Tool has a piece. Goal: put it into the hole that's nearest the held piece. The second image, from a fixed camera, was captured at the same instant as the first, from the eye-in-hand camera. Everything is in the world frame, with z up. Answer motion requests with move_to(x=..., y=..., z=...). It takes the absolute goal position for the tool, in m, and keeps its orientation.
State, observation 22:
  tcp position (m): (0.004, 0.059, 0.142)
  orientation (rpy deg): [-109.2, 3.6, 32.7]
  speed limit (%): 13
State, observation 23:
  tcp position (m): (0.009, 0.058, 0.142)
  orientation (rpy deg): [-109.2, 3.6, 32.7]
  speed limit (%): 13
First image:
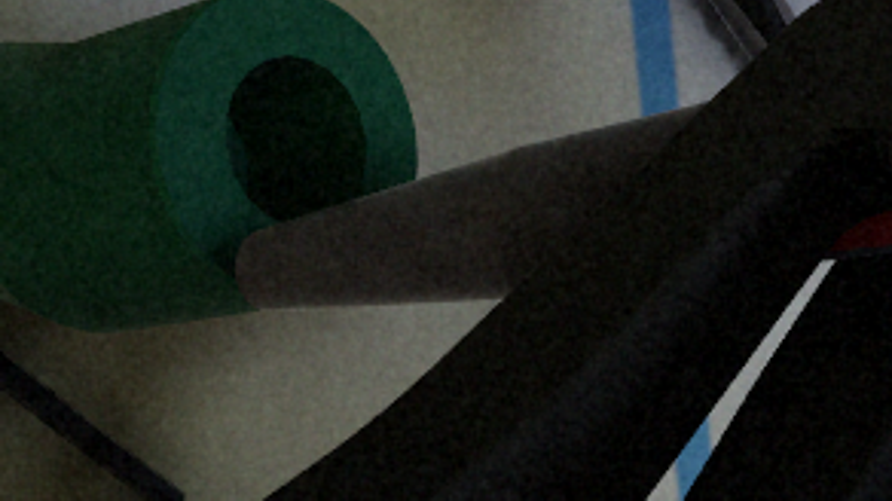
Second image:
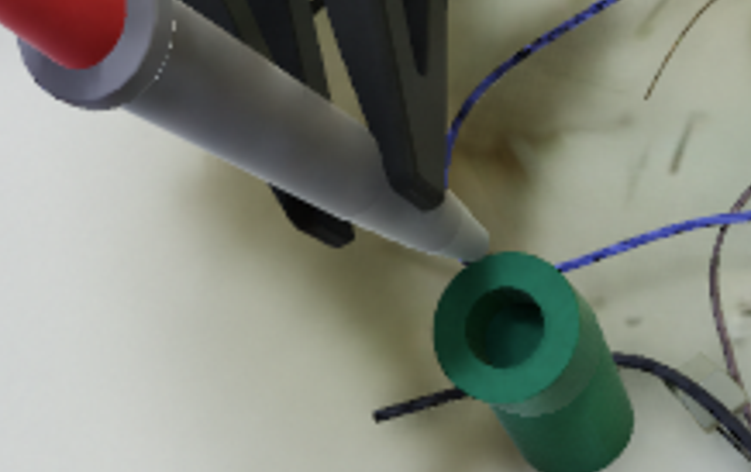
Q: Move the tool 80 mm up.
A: move_to(x=0.009, y=0.058, z=0.222)
